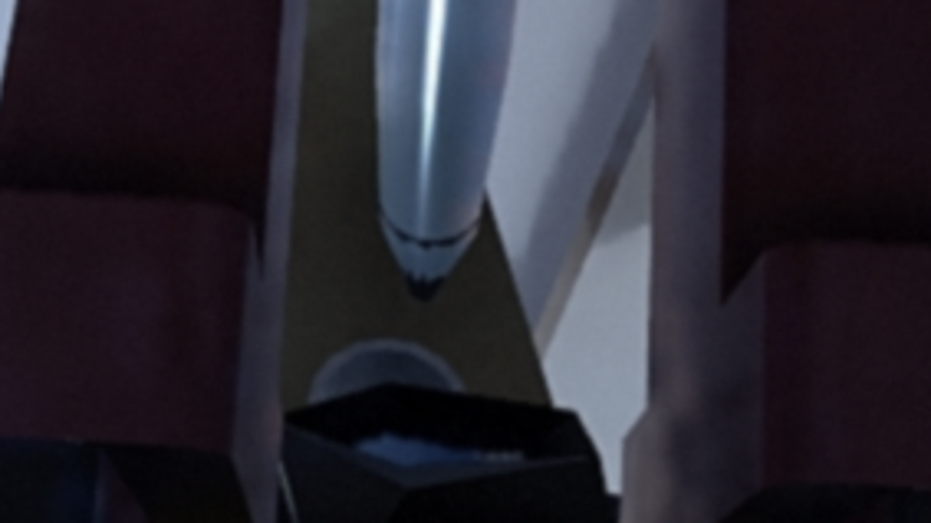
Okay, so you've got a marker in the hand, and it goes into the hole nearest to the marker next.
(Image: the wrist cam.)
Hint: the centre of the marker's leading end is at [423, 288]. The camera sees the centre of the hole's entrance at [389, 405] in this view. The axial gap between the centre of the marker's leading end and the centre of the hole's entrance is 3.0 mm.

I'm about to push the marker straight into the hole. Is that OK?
No. Swing the marker's back end 3 degrees to the right, pivoting on its leading end. Move the marker 0.001 m to the left and 0.008 m nearer to the camera. Then push it straight in.
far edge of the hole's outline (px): [398, 350]
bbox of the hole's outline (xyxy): [321, 349, 456, 463]
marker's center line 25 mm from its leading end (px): [443, 59]
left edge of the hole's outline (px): [322, 394]
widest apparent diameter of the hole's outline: 135 px
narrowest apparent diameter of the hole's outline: 112 px
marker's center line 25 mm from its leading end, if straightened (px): [464, 56]
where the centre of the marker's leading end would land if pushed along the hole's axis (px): [419, 313]
